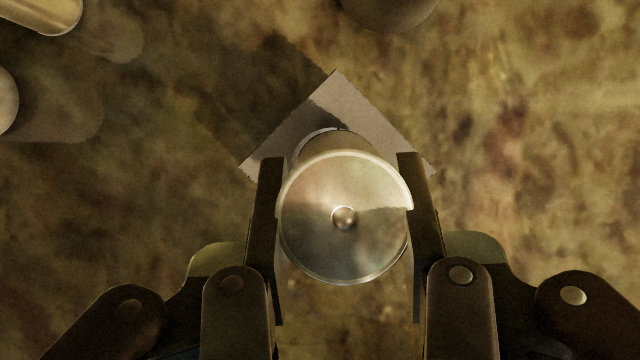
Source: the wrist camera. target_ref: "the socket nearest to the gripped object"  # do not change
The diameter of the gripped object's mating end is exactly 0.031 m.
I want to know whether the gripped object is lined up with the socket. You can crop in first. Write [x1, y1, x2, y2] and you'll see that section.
[250, 110, 420, 280]
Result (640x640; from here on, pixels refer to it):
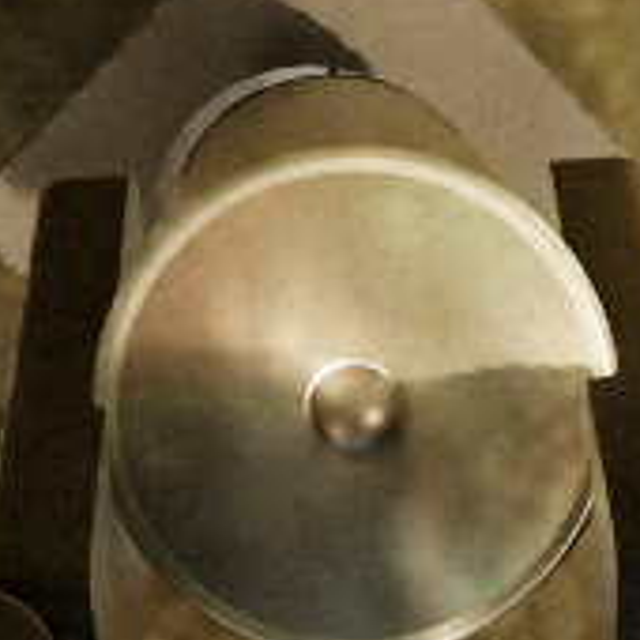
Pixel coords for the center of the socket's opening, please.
(310, 229)
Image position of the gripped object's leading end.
(332, 235)
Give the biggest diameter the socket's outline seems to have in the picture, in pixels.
325 px
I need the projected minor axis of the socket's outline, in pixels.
322 px
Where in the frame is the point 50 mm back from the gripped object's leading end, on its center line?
(341, 320)
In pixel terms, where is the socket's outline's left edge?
(148, 228)
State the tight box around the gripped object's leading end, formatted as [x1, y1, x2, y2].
[171, 73, 493, 394]
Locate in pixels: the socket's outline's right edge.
(473, 229)
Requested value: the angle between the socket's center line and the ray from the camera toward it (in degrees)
2°
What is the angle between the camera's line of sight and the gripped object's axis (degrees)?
7°
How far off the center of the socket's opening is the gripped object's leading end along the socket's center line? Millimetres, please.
Unclear from nearly end-on: roughly 2 to 24 mm. A side view would help.
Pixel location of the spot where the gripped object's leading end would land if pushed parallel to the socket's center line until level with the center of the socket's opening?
(331, 231)
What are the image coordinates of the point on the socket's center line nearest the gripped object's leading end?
(310, 233)
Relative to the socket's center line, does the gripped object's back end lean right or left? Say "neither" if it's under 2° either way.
neither
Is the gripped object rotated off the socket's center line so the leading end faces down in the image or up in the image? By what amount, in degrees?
up, 5°
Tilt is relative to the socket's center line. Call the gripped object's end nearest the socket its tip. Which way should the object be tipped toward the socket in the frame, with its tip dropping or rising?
dropping
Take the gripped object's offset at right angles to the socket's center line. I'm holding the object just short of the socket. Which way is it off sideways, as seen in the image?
Right.
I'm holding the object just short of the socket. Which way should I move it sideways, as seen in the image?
Left.
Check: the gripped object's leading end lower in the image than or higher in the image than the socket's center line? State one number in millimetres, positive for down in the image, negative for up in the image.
+0.2
